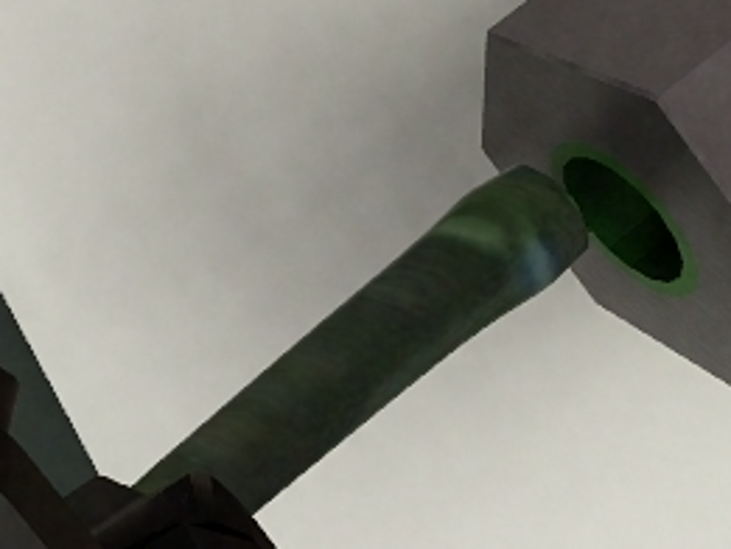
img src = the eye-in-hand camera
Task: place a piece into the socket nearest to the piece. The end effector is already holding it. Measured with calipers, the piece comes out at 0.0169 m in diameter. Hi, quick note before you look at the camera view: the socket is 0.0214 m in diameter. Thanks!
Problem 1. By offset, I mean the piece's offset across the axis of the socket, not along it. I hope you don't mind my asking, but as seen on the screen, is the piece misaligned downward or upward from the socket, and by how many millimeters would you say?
Upward, 7.5 mm

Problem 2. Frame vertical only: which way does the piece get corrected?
Toward the bottom

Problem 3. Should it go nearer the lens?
Yes

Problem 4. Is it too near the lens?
No
